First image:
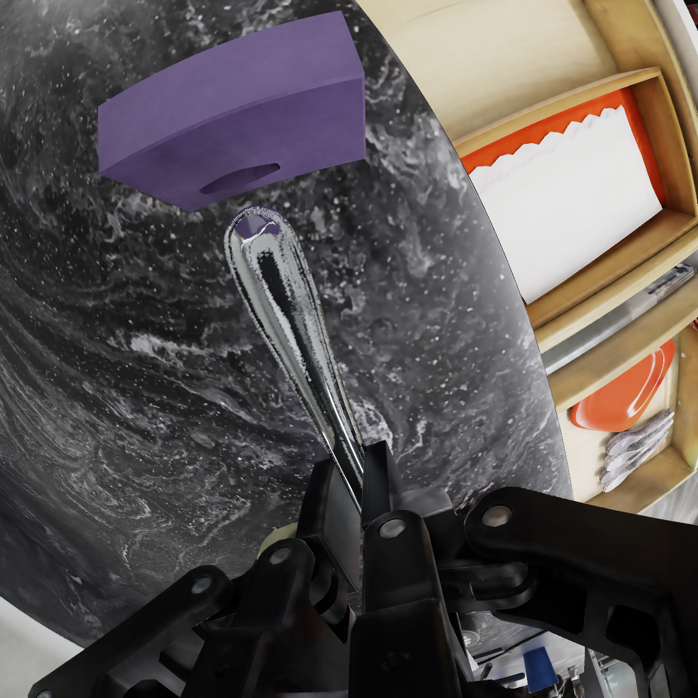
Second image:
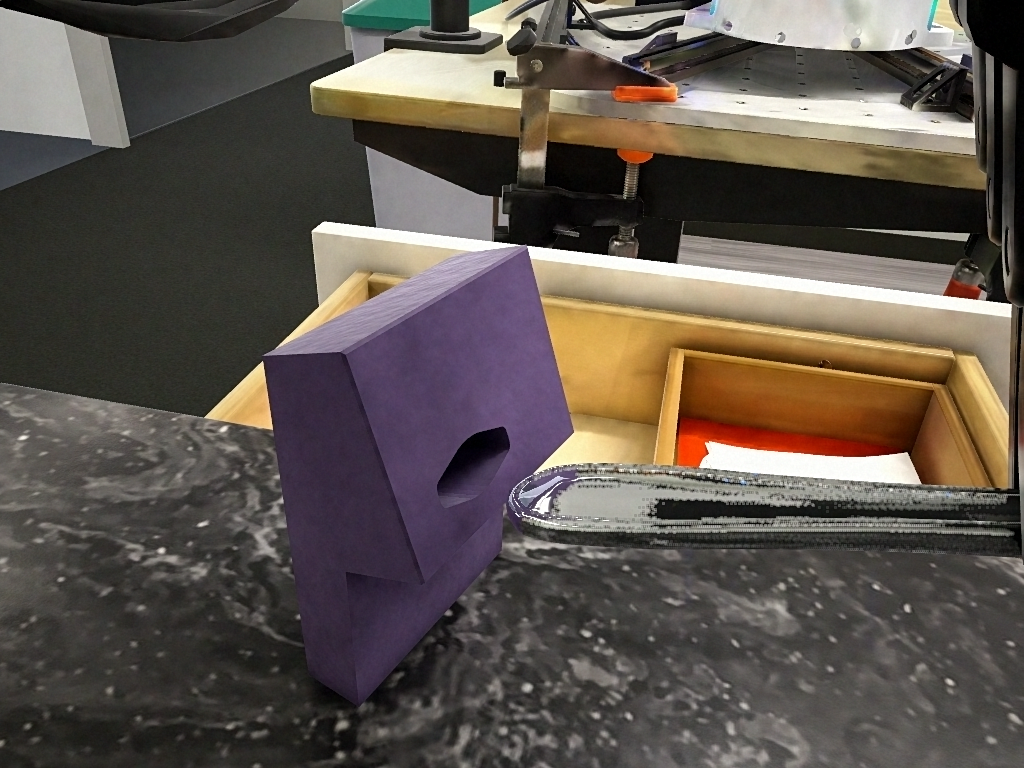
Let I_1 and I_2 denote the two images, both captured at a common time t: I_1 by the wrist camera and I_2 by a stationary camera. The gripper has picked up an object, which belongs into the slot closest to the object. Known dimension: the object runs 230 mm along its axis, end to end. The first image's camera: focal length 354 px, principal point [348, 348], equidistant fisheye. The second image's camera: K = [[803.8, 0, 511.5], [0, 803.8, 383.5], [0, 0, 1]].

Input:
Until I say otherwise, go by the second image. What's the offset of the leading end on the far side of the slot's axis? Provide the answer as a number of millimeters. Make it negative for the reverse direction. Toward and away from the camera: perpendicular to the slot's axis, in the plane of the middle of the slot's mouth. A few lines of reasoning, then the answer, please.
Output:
The second image: leading end at [510, 498], slot at [475, 465]
The first image: leading end at [245, 208], slot at [238, 178]
Let g be the gap along the axis, d the offset away from the second image's camera, and s the offset downward in the second image
s ≈ 5.3 mm
In the second image it looks 6.5 mm out along the axis: 0.79 g + 0.61 d - 0.01 s = 6.5
In the first image it looks 0.2 mm across the axis (right is positive): 0.96 d - 0.29 s = 0.2
Solving: g = 6.9 mm, d = 1.8 mm
Final answer: 1.8
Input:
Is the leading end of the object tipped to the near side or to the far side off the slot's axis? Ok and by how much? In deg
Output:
8 deg to the near side
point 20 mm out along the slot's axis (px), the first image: [253, 250]
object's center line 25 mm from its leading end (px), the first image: [279, 292]
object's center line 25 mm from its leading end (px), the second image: [649, 502]
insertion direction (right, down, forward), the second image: [-0.82, 0.01, 0.58]
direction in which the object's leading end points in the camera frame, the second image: [-0.89, 0.04, 0.45]
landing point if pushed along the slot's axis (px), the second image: [479, 495]
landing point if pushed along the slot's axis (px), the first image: [240, 186]
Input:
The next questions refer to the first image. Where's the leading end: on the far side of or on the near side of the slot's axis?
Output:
far side
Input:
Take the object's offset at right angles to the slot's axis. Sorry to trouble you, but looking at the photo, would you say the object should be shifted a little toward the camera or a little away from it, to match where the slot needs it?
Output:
toward
